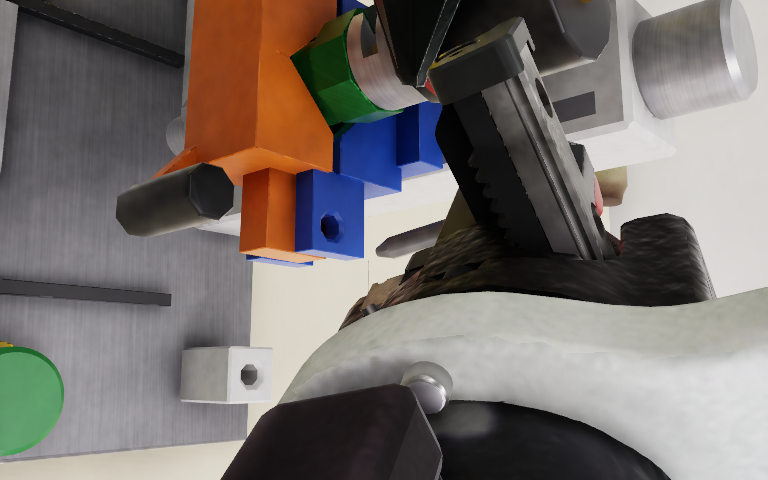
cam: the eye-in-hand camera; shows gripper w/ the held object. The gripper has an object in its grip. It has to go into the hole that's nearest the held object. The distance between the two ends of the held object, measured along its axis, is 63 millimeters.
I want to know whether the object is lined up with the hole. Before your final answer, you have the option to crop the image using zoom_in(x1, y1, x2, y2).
zoom_in(280, 160, 470, 350)
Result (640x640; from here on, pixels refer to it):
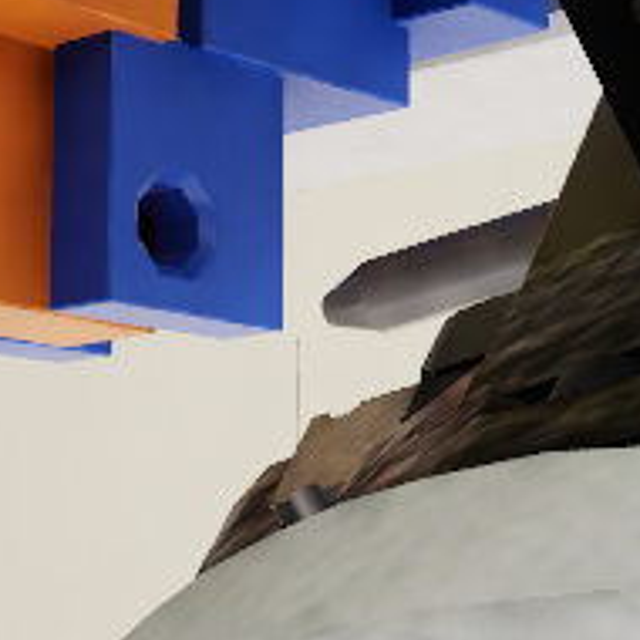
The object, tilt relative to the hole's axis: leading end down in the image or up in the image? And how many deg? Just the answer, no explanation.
8° down
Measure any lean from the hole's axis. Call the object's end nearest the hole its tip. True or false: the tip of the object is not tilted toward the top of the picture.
True
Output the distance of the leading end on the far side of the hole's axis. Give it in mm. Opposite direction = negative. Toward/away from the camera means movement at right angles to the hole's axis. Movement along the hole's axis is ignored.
2
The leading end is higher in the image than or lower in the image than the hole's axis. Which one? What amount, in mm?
10 mm lower
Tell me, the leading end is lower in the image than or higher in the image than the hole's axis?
Lower
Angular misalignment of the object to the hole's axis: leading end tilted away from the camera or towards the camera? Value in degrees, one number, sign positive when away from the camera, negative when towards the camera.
-15
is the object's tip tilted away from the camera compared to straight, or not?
no
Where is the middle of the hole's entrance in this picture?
[177, 223]
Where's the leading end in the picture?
[327, 312]
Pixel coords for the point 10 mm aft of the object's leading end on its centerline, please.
[429, 280]
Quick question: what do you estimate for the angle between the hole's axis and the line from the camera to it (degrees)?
45
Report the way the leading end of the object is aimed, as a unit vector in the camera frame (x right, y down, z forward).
[-0.86, 0.28, 0.44]
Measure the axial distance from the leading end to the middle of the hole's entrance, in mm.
14
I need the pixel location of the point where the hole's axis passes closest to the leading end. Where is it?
[294, 201]
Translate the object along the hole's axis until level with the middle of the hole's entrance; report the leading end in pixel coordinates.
[209, 330]
